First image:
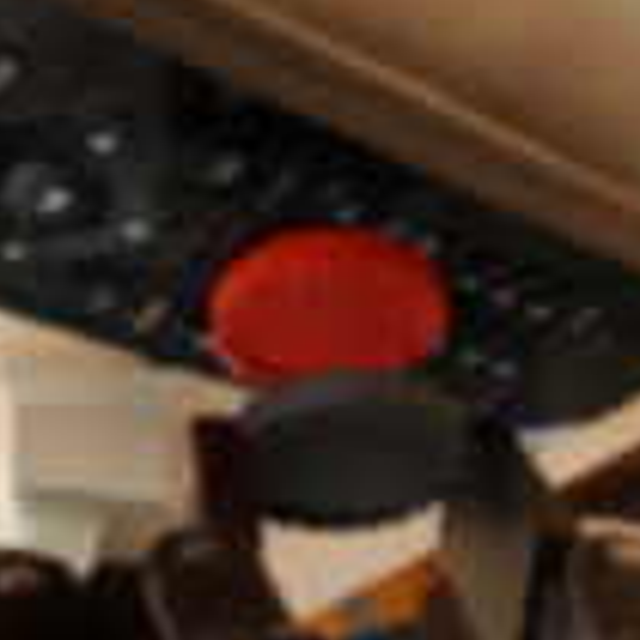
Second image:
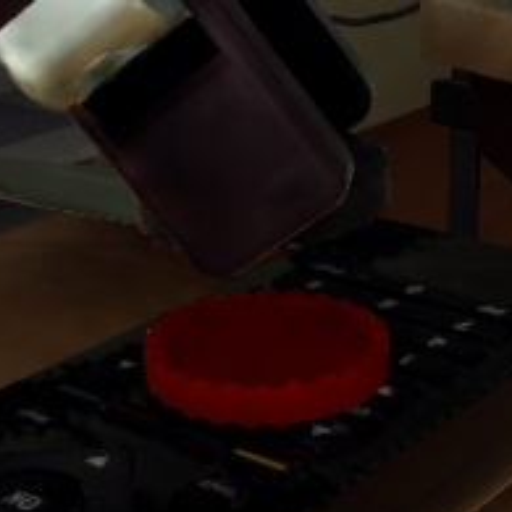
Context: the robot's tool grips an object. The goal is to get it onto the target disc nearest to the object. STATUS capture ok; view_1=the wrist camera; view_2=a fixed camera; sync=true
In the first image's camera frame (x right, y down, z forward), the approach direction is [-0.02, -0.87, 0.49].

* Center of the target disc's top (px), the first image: [329, 333]
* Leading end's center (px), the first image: [343, 436]
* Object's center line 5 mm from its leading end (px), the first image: [346, 467]
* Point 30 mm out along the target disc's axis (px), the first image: [350, 519]
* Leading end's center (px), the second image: [264, 210]
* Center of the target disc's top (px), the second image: [265, 332]
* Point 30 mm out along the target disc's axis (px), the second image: [259, 114]
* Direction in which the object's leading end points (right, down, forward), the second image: [0.10, 0.89, 0.44]
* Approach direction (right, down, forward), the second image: [0.02, 0.90, 0.43]
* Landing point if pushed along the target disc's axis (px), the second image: [267, 331]
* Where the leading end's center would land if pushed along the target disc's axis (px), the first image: [331, 334]

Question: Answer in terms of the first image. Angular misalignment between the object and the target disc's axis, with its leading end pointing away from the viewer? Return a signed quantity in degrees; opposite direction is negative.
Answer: +4

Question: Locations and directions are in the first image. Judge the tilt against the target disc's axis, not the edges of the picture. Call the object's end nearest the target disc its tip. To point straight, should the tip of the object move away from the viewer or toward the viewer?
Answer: toward

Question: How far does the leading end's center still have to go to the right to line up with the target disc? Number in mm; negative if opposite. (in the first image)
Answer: 0
